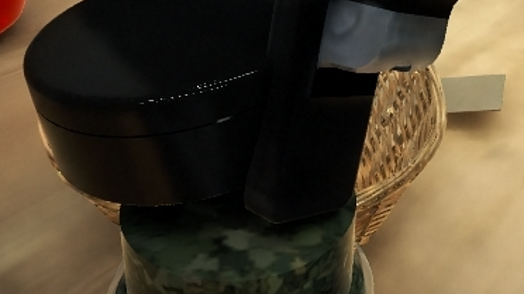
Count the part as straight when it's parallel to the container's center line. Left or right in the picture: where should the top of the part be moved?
Right

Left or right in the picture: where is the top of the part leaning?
Left

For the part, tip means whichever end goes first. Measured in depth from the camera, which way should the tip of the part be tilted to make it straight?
Toward the camera

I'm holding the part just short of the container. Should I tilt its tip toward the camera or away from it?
Toward the camera.

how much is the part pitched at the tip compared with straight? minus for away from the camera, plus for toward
-2°

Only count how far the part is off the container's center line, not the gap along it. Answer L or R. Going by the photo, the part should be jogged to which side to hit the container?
R

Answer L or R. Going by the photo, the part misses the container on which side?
L

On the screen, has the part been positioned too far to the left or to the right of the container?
It has been positioned too far to the left.

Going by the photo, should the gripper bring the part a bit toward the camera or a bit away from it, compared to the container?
A bit toward the camera, 12.1 mm.
